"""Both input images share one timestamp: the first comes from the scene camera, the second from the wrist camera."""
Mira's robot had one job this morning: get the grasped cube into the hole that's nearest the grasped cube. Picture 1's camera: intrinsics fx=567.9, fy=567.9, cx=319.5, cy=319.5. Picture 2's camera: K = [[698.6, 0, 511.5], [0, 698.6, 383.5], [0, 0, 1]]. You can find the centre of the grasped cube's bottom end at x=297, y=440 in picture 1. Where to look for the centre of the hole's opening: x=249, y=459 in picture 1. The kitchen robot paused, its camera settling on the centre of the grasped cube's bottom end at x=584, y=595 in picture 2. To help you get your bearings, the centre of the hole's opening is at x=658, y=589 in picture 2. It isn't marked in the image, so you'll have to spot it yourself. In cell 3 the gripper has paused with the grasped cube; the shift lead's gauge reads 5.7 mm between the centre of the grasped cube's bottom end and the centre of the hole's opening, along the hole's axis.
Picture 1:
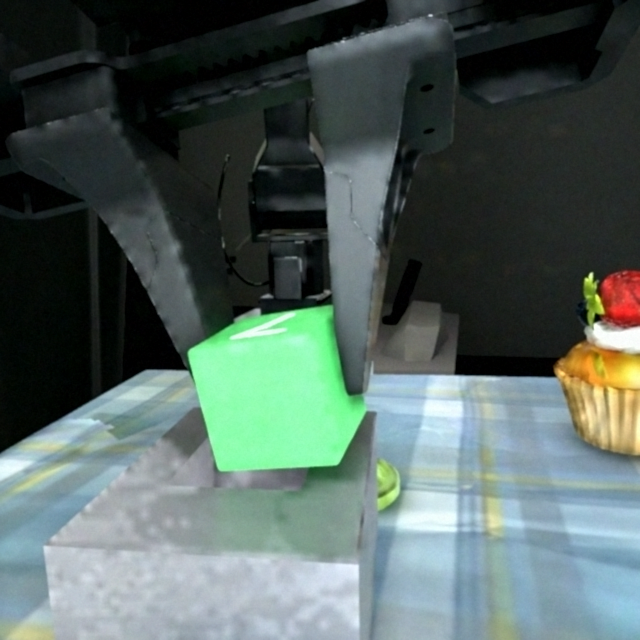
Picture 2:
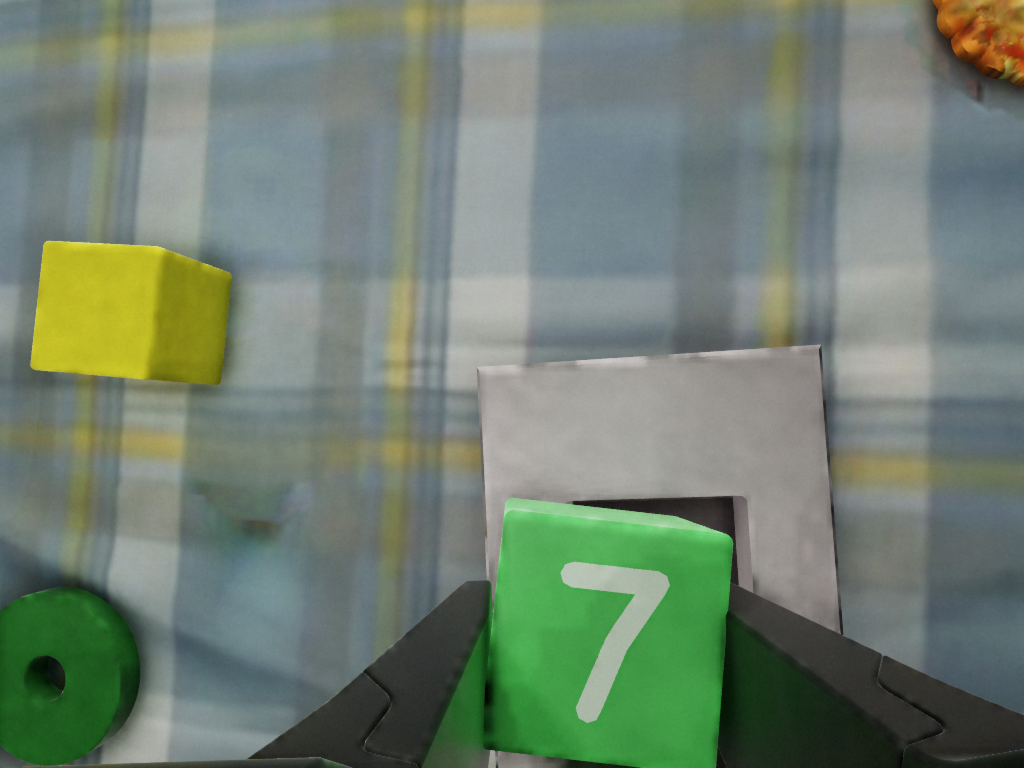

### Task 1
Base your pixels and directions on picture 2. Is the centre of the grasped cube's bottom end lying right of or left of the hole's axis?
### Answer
Left
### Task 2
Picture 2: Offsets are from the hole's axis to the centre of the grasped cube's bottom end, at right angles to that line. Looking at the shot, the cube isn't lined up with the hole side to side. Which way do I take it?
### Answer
Right
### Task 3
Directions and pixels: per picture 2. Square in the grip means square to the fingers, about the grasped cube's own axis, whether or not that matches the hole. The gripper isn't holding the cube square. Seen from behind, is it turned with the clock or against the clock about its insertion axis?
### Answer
It's turned with the clock.
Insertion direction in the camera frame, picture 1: [0.02, 0.98, 0.18]
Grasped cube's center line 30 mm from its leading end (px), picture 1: x=270, y=325
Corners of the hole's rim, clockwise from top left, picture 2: x=563, y=501, x=746, y=495, x=759, y=683, x=573, y=681
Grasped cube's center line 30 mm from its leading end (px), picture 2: x=609, y=642
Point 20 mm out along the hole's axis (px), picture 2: x=663, y=622
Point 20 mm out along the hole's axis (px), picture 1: x=246, y=383
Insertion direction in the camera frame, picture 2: [0.17, 0.05, 0.98]
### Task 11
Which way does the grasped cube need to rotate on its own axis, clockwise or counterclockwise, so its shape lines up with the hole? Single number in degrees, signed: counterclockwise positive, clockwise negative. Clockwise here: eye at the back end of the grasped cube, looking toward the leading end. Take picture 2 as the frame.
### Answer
9.1
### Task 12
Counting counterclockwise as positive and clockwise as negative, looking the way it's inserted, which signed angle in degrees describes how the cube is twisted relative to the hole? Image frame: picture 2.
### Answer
-9.1°
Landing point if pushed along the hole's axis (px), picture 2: x=586, y=587
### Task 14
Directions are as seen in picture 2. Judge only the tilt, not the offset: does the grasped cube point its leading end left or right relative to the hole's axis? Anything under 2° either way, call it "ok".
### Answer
Left
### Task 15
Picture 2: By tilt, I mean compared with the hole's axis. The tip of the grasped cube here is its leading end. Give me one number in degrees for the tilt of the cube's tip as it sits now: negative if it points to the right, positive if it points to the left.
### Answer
+9.9°
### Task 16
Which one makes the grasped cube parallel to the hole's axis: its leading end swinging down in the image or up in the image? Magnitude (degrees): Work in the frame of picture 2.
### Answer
Up, 3.2°
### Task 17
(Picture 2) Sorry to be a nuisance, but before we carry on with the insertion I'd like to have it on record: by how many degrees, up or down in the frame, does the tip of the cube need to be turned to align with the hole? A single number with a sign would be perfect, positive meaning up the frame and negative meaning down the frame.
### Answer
+3.2°
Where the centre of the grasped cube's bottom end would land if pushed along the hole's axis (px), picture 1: x=298, y=461
